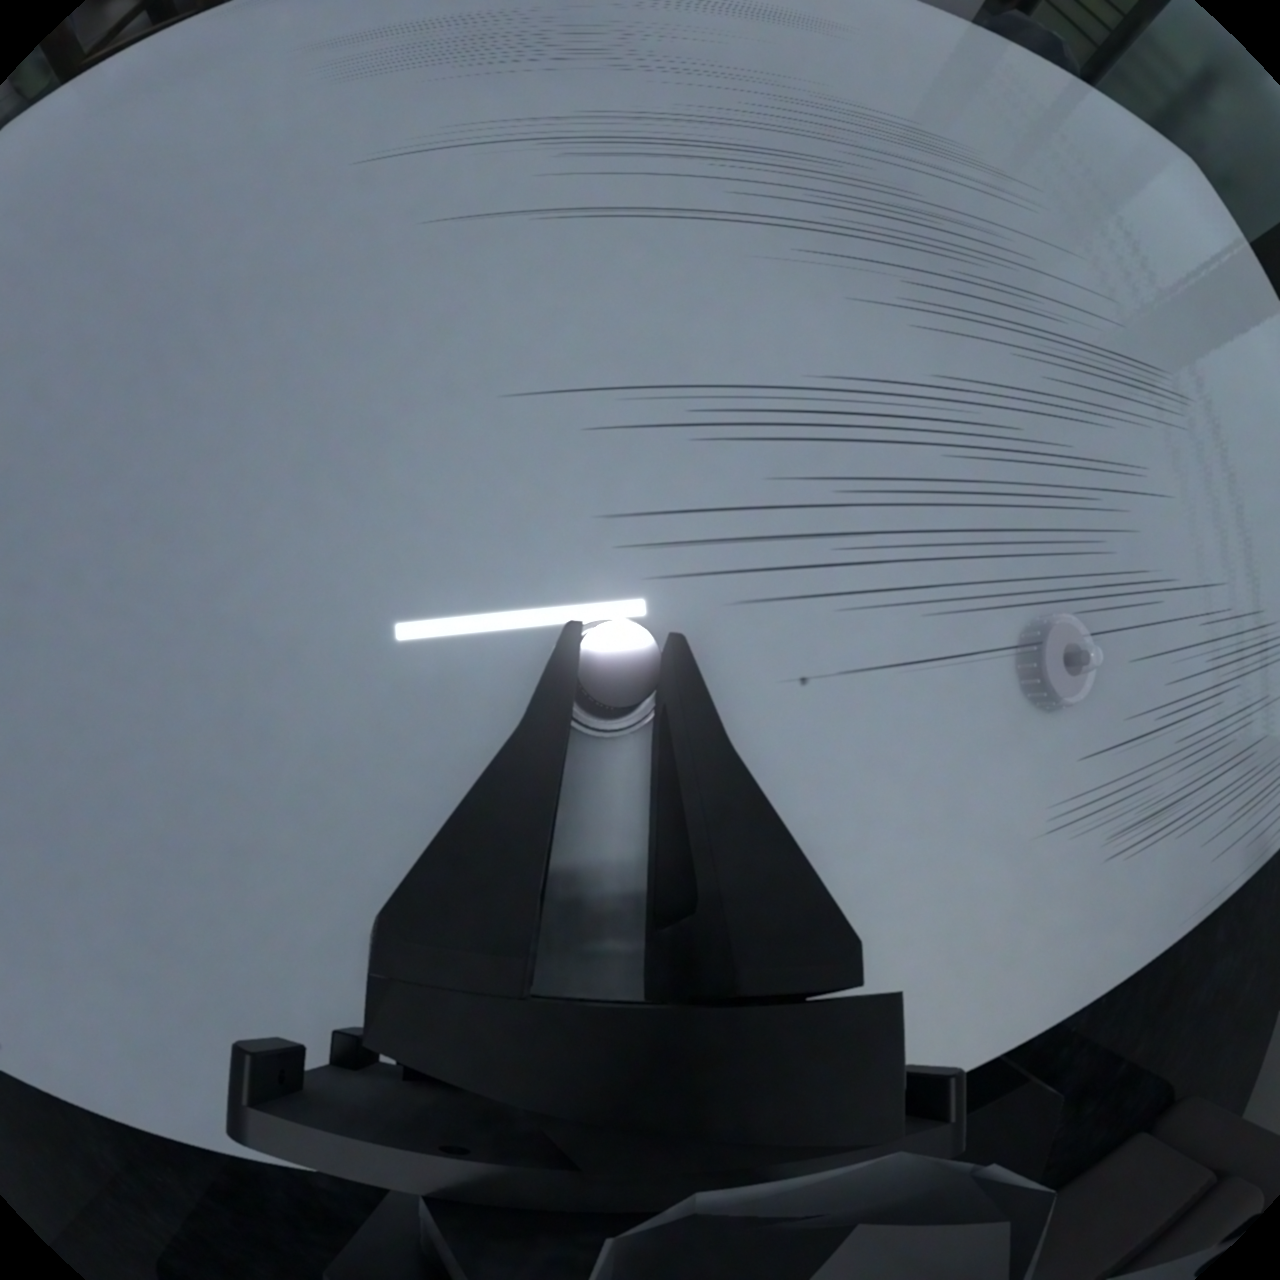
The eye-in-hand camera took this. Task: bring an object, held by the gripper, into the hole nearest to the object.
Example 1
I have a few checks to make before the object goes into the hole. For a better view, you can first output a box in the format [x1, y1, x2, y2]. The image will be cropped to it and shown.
[490, 560, 700, 770]
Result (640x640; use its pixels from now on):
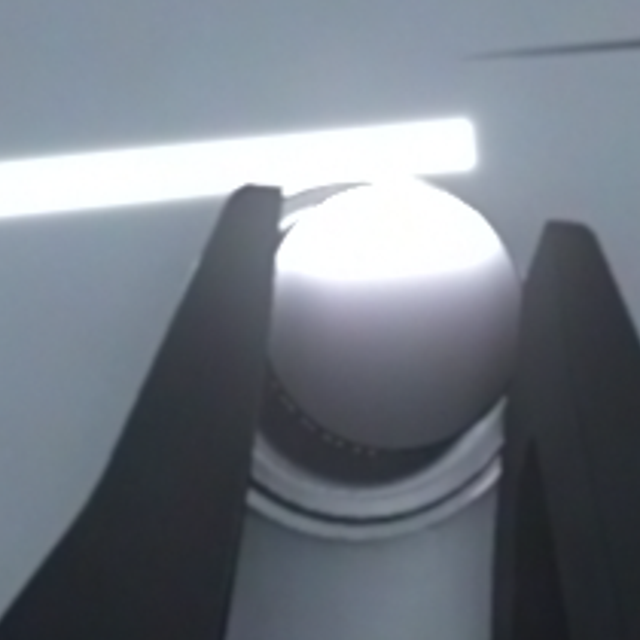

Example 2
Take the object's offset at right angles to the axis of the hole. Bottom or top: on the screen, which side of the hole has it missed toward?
top

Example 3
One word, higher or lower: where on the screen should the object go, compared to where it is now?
lower

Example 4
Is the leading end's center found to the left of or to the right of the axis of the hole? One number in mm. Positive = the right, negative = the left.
1.8
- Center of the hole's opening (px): [363, 349]
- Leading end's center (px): [390, 320]
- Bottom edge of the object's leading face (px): [390, 454]
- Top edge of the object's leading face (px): [391, 188]
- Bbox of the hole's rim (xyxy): [216, 205, 507, 496]
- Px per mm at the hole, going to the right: 13.1
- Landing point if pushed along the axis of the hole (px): [387, 323]
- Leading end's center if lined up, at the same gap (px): [366, 347]
